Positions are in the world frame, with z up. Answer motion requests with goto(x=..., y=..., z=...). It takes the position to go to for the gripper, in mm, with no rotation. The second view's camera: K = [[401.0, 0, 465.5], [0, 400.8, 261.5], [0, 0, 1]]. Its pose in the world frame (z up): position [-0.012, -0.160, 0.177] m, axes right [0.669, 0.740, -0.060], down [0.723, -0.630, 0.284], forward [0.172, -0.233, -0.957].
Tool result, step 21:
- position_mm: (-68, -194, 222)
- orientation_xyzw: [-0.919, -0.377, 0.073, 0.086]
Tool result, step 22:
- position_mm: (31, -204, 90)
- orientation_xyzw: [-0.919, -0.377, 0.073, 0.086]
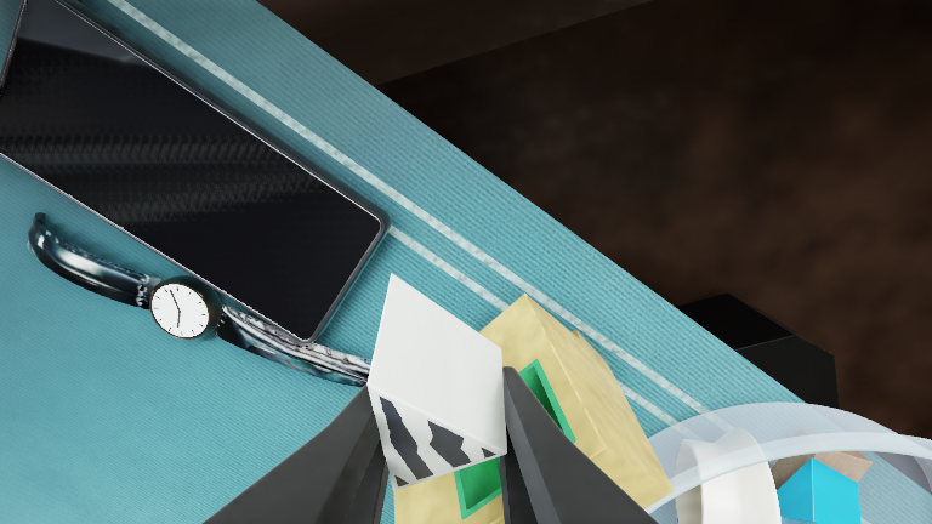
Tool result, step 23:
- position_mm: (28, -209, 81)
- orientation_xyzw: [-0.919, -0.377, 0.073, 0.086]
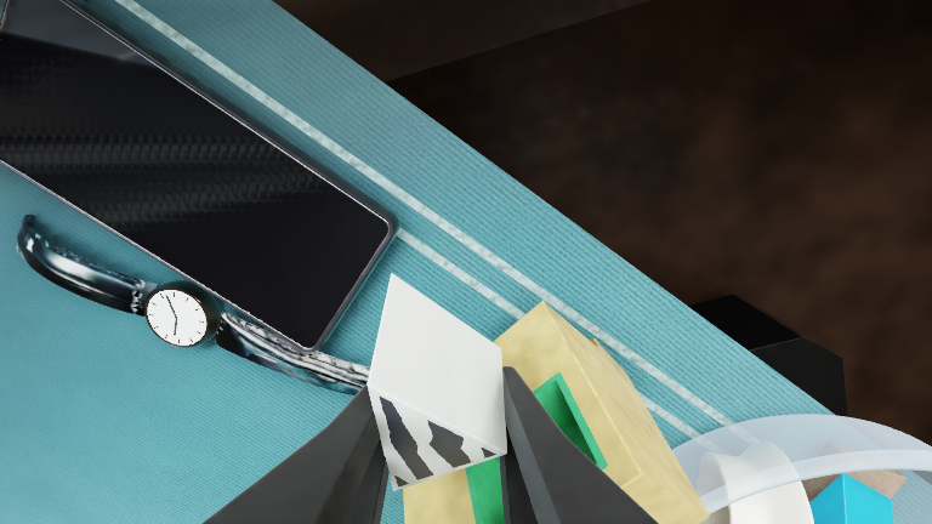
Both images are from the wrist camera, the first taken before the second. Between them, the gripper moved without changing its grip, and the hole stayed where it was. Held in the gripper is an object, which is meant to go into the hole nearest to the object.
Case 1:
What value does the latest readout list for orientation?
[-0.919, -0.377, 0.073, 0.086]

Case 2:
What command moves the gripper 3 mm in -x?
goto(x=25, y=-209, z=81)

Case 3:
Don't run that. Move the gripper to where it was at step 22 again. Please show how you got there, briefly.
Now at (28, -209, 81)
Move by (3, 5, 9)
x: 28 + 3 = 31
y: -209 + 5 = -204
z: 81 + 9 = 90
=> goto(x=31, y=-204, z=90)
